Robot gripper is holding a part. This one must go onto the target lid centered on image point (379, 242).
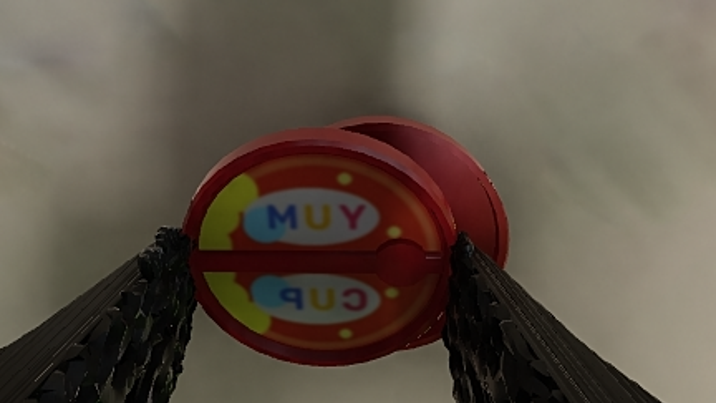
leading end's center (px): (320, 246)
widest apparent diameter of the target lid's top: 253 px
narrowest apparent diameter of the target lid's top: 226 px
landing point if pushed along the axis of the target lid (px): (323, 224)
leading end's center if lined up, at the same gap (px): (381, 264)
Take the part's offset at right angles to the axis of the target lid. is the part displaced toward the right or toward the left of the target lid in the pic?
toward the left
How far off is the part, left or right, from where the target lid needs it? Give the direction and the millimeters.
11.4 mm left
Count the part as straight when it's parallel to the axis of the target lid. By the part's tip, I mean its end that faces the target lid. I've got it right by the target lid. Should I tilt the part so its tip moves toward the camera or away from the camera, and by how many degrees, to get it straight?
Tip away from the camera, 8.3°
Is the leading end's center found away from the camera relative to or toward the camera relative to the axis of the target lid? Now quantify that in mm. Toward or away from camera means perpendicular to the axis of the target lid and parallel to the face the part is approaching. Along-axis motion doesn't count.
toward, 3.1 mm
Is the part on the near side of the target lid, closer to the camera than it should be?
Yes
